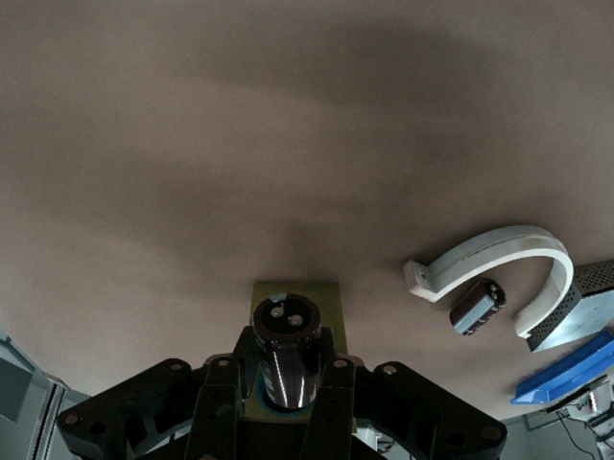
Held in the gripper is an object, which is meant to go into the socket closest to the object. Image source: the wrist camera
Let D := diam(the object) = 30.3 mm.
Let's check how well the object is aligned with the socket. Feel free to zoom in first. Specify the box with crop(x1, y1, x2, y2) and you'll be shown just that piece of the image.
crop(220, 290, 390, 460)
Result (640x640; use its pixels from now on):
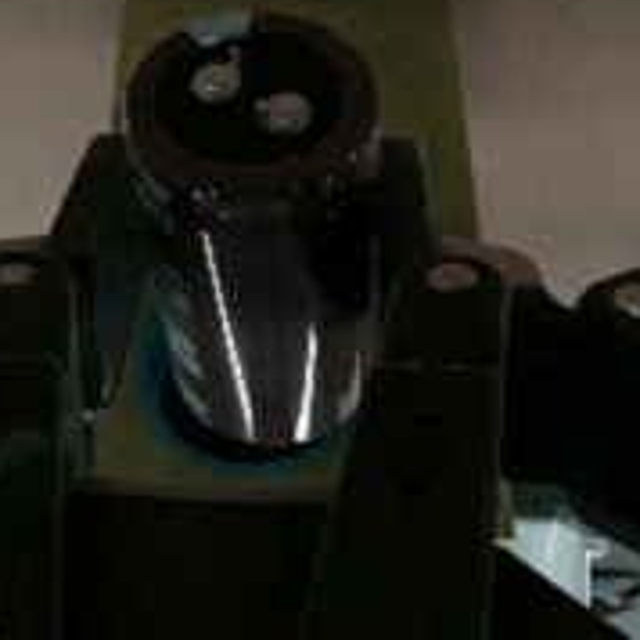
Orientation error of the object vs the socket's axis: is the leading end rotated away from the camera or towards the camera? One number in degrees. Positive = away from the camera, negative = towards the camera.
-12
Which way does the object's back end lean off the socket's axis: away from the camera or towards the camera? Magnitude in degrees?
12° away
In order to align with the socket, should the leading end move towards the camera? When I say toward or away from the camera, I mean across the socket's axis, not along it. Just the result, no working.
no
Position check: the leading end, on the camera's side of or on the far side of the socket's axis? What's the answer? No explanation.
camera's side
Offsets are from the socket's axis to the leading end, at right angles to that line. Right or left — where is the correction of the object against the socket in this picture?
Left
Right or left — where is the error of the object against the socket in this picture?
Right
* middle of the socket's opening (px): (252, 364)
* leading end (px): (274, 362)
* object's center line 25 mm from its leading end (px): (265, 269)
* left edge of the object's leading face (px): (176, 372)
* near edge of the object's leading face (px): (287, 447)
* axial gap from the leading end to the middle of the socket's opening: 3.1 mm
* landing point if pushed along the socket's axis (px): (275, 368)
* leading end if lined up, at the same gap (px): (250, 358)
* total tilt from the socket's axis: 12°
